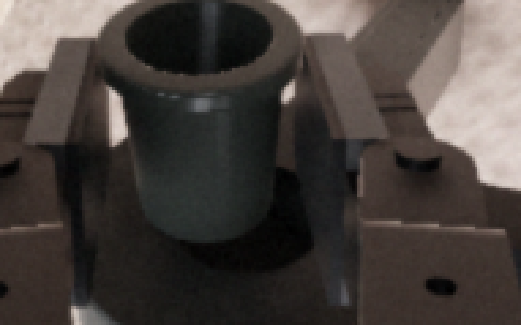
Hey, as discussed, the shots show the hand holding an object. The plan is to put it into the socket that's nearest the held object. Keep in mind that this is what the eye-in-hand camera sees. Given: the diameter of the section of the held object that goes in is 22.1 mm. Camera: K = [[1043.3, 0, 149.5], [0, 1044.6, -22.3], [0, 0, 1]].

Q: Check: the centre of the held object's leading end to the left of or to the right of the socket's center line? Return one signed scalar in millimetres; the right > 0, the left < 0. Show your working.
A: Leading end at [206, 202], socket at [247, 214]
Gap along the axis ≈ 3.0 mm
Pushed straight in, it lands at [207, 216]
Its miss has a component of 40.5 px to the left
Scale that way ≈ 6.37 px/mm
Offset = 40.5 / 6.37 = 6.4 mm
Answer: -6.4

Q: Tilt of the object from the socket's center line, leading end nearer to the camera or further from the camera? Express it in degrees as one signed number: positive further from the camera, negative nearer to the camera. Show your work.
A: If it were straight, the object would be seen about 46° from end-on
It's seen about 50° from end-on
Its tail end leans 50 - 46 = 4° further from the camera, so its leading end points nearer to the camera
Answer: -4
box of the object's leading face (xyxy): [141, 162, 272, 247]
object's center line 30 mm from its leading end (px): [199, 36]
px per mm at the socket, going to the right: 6.4
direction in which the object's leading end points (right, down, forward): [0.06, 0.89, 0.46]
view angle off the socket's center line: 45°
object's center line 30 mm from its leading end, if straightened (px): [193, 46]
